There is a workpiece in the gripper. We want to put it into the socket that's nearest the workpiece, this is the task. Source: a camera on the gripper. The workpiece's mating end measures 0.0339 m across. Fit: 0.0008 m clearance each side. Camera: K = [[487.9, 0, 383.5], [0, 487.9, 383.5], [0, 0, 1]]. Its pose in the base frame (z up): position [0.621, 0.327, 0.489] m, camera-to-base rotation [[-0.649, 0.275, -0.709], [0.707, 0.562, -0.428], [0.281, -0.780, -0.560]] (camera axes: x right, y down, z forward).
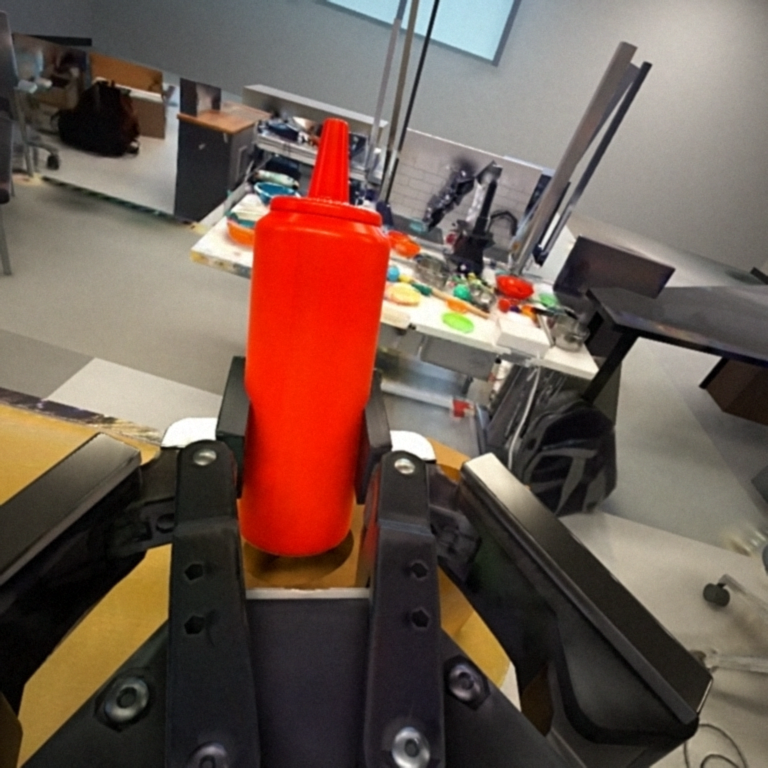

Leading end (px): (293, 526)
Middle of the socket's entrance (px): (298, 544)
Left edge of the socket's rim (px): (241, 554)
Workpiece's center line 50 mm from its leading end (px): (310, 365)
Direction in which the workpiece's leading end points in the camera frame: [-0.14, 0.96, 0.26]
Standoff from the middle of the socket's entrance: 11.2 mm
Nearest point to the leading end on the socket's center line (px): (295, 515)
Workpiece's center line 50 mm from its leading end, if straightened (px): (276, 368)
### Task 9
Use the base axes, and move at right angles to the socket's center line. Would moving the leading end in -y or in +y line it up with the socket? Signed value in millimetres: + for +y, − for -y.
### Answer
-3.7
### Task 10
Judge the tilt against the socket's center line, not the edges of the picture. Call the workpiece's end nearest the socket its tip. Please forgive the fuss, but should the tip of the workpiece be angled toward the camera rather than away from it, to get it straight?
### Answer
No
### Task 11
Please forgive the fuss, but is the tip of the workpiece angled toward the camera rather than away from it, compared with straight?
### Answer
Yes
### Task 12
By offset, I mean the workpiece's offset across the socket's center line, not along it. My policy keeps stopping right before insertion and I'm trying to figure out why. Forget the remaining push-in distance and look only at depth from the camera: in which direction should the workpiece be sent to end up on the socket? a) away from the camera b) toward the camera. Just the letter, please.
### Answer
a
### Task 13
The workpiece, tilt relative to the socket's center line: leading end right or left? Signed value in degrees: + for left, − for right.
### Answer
+11
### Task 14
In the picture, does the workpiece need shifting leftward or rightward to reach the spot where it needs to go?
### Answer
It needs shifting rightward.
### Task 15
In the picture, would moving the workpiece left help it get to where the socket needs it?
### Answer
No
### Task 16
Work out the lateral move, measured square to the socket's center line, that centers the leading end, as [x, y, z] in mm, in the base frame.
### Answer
[-4.0, -3.7, -1.6]
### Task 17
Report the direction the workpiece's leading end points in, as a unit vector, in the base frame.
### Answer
[0.17, 0.33, -0.93]
